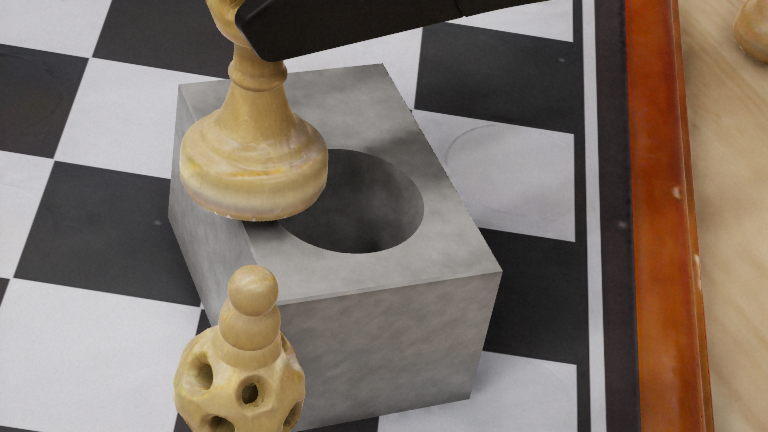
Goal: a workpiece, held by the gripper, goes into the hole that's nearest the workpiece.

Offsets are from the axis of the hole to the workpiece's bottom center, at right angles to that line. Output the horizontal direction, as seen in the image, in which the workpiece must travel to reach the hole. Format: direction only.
right
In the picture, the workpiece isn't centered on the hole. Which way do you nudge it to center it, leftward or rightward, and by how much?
Rightward, 18.1 mm
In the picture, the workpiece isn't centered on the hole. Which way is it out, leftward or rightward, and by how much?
Leftward, 18.1 mm
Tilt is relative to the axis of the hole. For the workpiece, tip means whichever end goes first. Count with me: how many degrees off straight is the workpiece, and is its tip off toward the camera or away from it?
7 degrees, toward the camera.
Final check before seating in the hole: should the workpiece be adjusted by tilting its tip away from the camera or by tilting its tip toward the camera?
It should be adjusted by tilting its tip 7° away from the camera.
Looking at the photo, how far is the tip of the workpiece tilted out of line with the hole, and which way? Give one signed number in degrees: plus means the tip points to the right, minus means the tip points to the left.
4°
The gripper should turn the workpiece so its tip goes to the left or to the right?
So the tip goes to the left.
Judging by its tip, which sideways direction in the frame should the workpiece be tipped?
Left
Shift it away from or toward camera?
Away
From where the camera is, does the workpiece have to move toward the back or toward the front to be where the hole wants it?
back
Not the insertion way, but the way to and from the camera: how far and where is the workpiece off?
3.6 mm too close to the camera
